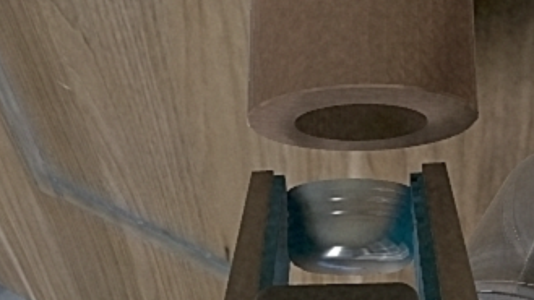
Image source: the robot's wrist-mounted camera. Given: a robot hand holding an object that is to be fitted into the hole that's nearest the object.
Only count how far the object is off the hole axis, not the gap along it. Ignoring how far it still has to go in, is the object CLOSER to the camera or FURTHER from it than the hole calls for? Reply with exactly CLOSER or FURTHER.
FURTHER
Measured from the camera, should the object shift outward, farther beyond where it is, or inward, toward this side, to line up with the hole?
Inward
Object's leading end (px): (349,193)
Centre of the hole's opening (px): (360,123)
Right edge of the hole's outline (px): (427,122)
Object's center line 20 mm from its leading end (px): (351,268)
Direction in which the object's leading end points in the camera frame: [0.01, -0.97, 0.26]
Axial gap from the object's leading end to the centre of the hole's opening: 18 mm
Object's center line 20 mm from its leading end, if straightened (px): (350,269)
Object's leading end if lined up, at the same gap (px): (361,191)
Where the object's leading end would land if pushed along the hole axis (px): (349,127)
